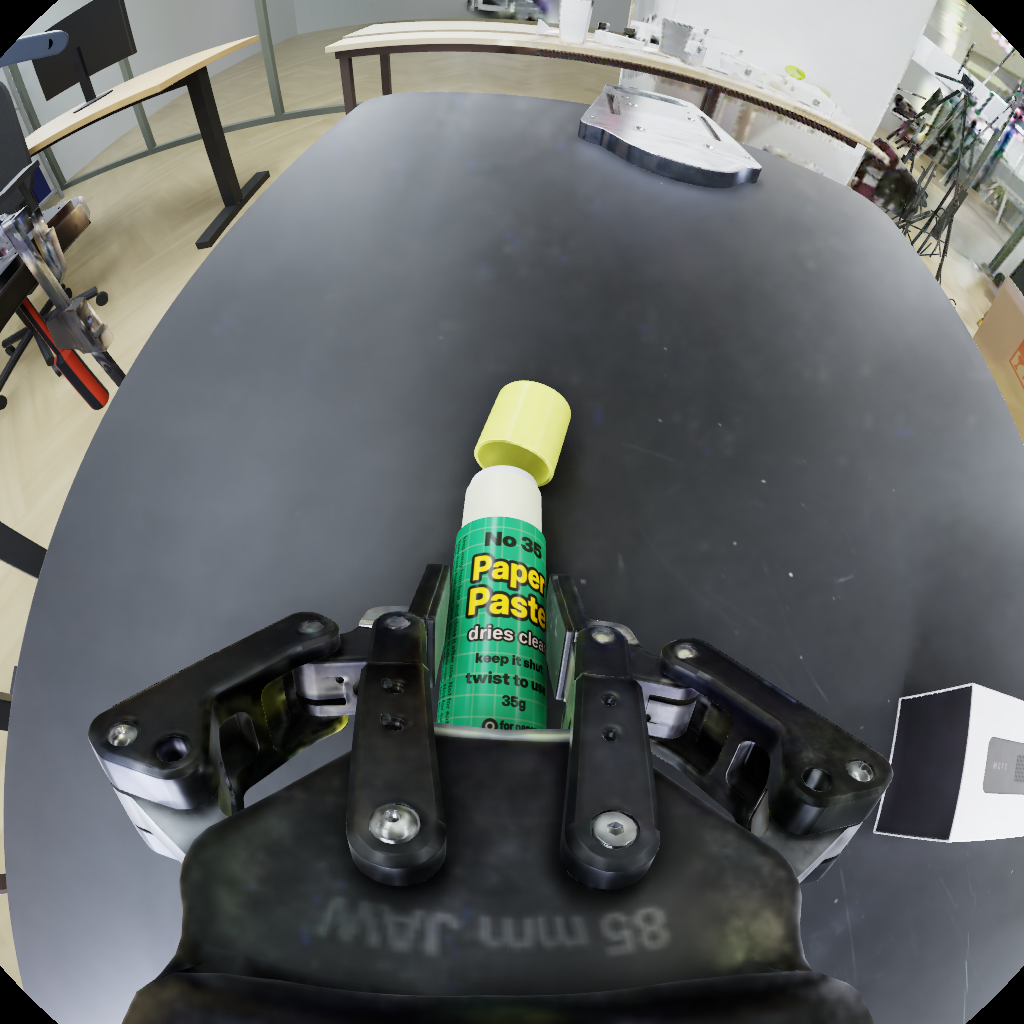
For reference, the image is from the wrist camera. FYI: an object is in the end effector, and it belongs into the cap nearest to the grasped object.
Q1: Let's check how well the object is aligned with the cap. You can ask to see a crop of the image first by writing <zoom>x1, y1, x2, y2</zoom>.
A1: <zoom>220, 420, 600, 800</zoom>
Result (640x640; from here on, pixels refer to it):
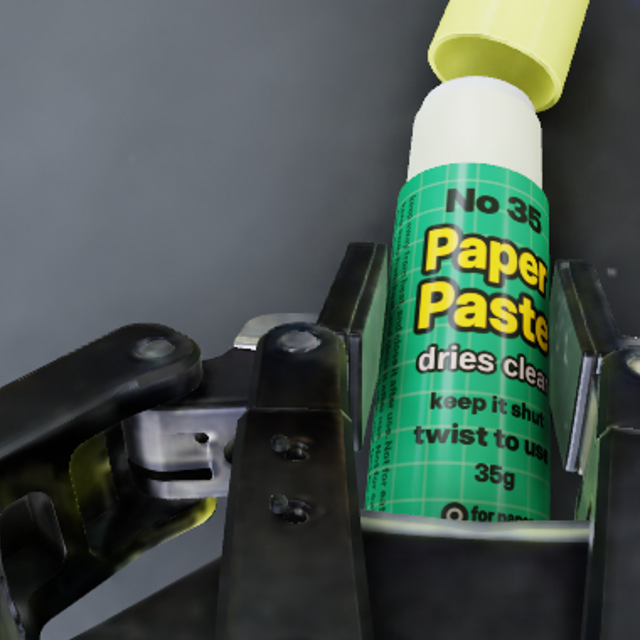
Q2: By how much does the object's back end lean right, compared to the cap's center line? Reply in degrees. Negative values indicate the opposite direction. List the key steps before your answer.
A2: Leading end at (478, 114)
50 mm back along its center line: (466, 324)
If it were straight, that would be at (399, 331)
The difference has a component of 58.8 px right
At about 5.36 px/mm, that's 58.8 / 5.36 = 11.0 mm
Its back end leans asin(11.0 / 50) = 13° that way, so its leading end points left
Final answer: 13
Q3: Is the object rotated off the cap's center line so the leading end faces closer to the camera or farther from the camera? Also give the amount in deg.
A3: 16° farther
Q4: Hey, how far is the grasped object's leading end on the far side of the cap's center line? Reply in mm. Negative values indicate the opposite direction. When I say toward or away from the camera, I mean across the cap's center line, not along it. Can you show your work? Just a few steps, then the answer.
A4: Leading end at (478, 114), cap at (493, 75)
Gap along the axis ≈ 8.6 mm
Pushed straight in, it lands at (490, 81)
Its miss has a component of 6.1 px farther from the camera
Scale that way ≈ 2.24 px/mm
Offset = 6.1 / 2.24 = 2.7 mm
Final answer: 2.7
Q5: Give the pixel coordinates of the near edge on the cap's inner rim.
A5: (505, 44)
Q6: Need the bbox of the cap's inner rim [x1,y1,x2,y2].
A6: [434, 37, 554, 110]
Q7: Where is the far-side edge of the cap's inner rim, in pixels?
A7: (483, 103)
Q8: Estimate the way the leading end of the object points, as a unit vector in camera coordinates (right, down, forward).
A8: [0.03, -0.79, 0.62]
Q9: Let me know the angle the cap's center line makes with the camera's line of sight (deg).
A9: 60
